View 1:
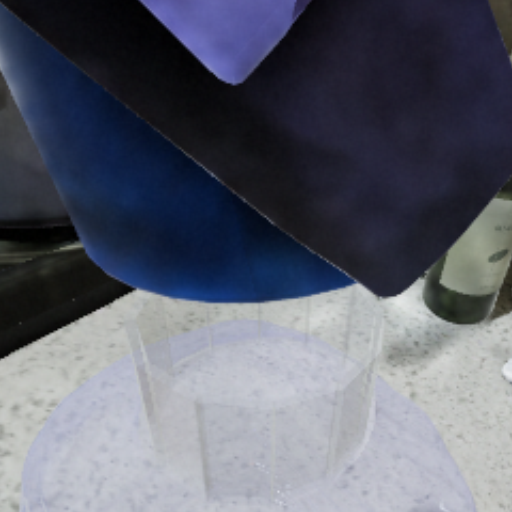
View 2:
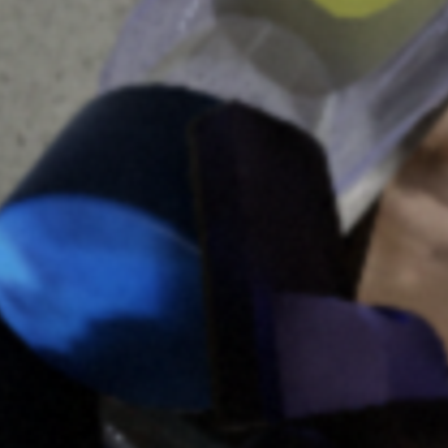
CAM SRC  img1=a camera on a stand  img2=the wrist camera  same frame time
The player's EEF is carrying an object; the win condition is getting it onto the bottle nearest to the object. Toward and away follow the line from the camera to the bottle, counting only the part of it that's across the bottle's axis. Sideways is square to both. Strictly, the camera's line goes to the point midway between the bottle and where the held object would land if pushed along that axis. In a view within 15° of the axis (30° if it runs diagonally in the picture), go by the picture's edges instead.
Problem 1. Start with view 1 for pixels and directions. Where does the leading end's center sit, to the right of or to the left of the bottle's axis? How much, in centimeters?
right, 0.16 cm
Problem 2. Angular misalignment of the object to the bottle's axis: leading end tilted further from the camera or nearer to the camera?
nearer
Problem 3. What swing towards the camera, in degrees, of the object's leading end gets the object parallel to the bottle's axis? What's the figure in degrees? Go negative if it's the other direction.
-3
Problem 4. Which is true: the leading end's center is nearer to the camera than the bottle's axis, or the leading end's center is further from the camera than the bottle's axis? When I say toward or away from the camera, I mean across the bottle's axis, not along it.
nearer
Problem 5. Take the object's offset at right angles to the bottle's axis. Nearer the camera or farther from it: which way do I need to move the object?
Farther from it.
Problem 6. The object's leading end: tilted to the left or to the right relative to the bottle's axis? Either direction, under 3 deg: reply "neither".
right
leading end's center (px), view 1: (280, 208)
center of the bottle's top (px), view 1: (266, 314)
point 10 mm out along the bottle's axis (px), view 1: (266, 259)
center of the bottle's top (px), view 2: (212, 151)
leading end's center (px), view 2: (185, 194)
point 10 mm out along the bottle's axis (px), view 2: (194, 177)
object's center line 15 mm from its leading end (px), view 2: (148, 260)
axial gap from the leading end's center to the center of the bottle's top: 1.90 cm
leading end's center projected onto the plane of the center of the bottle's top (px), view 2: (220, 142)
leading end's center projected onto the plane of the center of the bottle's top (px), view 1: (277, 322)
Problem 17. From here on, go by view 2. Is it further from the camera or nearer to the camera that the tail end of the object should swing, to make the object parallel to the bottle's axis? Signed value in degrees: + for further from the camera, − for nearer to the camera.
-10
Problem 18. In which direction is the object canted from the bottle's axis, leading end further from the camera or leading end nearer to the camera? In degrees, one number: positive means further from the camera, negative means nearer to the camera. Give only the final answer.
-10
